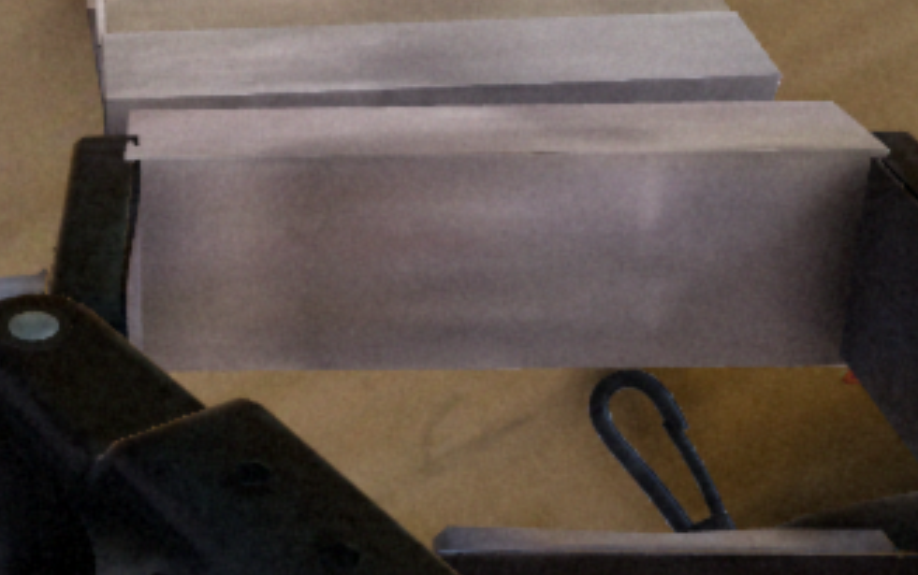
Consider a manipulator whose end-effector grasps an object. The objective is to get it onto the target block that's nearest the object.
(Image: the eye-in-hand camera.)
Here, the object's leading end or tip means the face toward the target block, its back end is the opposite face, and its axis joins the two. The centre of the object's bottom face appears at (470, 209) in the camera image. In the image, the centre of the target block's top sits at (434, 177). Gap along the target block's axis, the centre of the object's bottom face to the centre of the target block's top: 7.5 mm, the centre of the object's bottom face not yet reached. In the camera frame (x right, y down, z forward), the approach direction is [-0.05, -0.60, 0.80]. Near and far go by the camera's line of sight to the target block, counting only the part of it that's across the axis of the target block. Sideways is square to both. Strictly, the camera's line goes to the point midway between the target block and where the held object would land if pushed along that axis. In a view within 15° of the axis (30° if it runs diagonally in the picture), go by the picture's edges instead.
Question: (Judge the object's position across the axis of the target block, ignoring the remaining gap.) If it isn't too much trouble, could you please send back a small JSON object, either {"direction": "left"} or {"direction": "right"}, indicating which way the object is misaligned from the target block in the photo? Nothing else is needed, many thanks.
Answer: {"direction": "right"}

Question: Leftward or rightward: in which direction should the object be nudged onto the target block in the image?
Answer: Leftward

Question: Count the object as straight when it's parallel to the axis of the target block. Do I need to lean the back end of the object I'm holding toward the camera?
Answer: No.
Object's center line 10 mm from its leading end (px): (487, 246)
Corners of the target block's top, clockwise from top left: (101, 97), (786, 71), (735, 249), (107, 275)
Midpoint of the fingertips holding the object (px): (467, 180)
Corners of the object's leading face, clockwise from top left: (128, 109), (832, 99), (798, 304), (133, 311)
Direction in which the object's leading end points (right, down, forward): [0.02, -0.40, 0.92]
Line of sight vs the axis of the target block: 37.7°
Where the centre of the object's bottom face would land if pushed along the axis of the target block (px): (456, 170)
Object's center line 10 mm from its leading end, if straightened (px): (491, 265)
